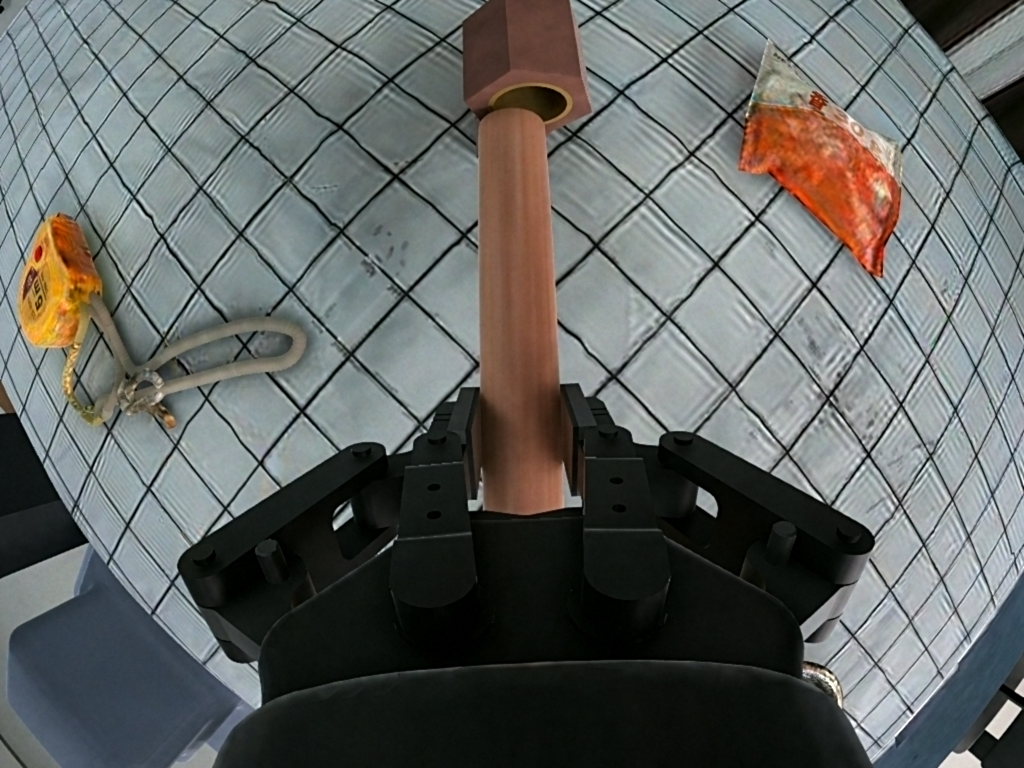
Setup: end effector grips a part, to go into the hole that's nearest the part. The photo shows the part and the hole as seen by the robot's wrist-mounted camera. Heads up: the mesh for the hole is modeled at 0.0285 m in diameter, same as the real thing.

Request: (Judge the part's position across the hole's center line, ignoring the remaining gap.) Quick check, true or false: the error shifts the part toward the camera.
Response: False

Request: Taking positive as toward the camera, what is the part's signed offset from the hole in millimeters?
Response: -7.1 mm

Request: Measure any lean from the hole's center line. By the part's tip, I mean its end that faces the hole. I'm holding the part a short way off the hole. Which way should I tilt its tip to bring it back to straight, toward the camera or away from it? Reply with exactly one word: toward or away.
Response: toward

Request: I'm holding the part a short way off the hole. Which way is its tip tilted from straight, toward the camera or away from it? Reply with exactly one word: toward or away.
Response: away

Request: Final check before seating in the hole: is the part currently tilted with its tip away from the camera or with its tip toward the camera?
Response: It is tilted with its tip 8° away from the camera.

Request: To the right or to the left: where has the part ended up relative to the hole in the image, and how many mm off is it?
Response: To the left, 7.9 mm

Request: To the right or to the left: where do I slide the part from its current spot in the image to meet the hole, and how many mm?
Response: To the right, 7.9 mm
